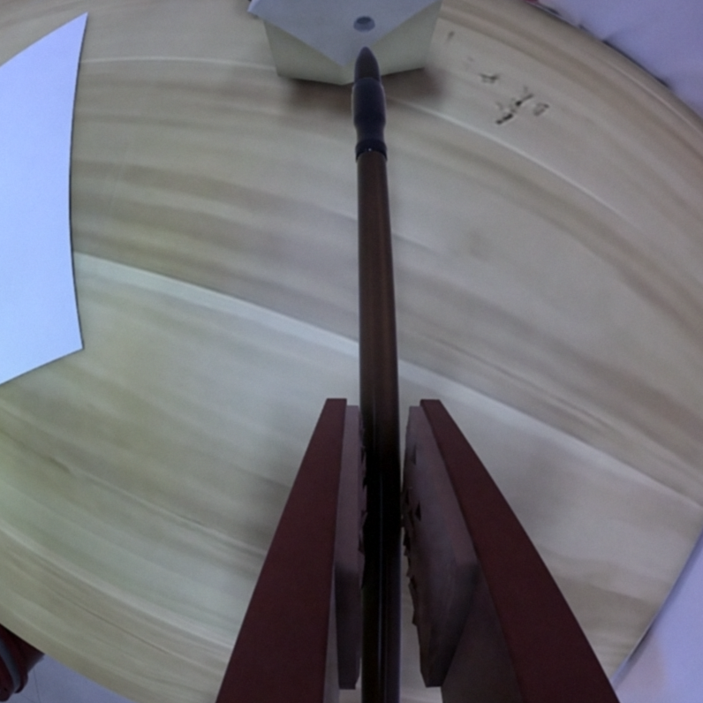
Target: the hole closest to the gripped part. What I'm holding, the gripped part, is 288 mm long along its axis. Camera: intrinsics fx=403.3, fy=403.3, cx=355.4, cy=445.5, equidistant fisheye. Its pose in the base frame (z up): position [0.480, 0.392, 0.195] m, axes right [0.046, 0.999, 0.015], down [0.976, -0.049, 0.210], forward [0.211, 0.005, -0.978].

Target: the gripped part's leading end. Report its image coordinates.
(365, 46)
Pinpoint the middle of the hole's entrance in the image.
(364, 24)
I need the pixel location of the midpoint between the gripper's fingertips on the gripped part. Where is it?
(381, 461)
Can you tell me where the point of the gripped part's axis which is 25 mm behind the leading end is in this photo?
(367, 74)
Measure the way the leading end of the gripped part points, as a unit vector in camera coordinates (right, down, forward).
[-0.01, -0.99, 0.14]
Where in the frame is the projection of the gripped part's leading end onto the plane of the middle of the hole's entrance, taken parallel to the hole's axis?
(362, 29)
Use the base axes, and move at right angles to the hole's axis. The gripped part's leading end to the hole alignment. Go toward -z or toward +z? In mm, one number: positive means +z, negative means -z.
+2.7
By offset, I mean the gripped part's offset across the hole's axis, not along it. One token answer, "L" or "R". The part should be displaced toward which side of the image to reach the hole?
R
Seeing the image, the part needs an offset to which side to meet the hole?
The right
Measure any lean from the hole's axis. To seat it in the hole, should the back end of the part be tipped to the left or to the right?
right
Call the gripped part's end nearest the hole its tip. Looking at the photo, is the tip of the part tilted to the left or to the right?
To the right.
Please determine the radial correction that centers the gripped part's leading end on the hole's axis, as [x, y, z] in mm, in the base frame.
[-0.9, 0.6, 2.7]
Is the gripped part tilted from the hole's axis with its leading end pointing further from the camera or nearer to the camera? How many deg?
further, 1.2 degrees
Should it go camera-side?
Yes.
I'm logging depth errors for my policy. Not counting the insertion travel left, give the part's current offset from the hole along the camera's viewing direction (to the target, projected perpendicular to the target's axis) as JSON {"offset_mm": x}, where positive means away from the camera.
{"offset_mm": 2.7}
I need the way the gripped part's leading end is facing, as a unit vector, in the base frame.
[-0.94, 0.04, -0.34]
